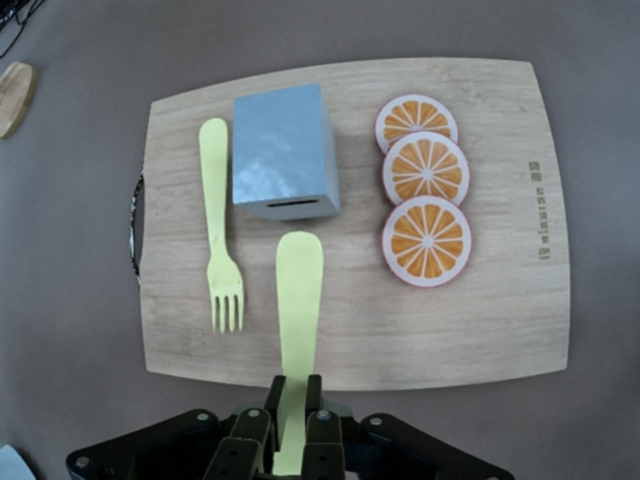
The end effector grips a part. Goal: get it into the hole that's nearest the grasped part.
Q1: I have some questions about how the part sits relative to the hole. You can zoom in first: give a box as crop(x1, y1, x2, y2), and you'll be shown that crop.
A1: crop(190, 140, 480, 430)
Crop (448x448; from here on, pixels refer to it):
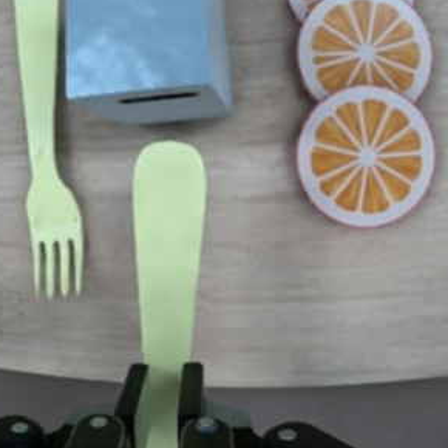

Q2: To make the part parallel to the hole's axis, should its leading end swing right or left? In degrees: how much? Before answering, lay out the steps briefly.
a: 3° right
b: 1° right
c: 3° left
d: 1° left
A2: Leading end at (169, 140)
50 mm back along its center line: (170, 301)
If it were straight, that would be at (179, 301)
The difference has a component of 8.8 px left
At about 3.23 px/mm, that's 8.8 / 3.23 = 2.7 mm
Its back end leans asin(2.7 / 50) = 3° that way, so its leading end points right
=> c

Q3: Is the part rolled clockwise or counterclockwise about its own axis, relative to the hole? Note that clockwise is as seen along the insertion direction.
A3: Clockwise

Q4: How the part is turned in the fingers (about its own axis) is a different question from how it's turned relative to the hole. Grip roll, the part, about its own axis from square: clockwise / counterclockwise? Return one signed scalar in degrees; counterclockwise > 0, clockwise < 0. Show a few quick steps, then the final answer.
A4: Across its leading end, its midline runs from (147, 140) to (191, 140)
Square in the fingers, that would run from (147, 140) to (191, 140)
So it's rolled about 0°
=> 0
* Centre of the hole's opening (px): (157, 98)
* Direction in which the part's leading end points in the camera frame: [-0.01, -1.00, 0.09]
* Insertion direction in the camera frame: [-0.06, -0.99, 0.09]
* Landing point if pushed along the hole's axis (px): (166, 91)
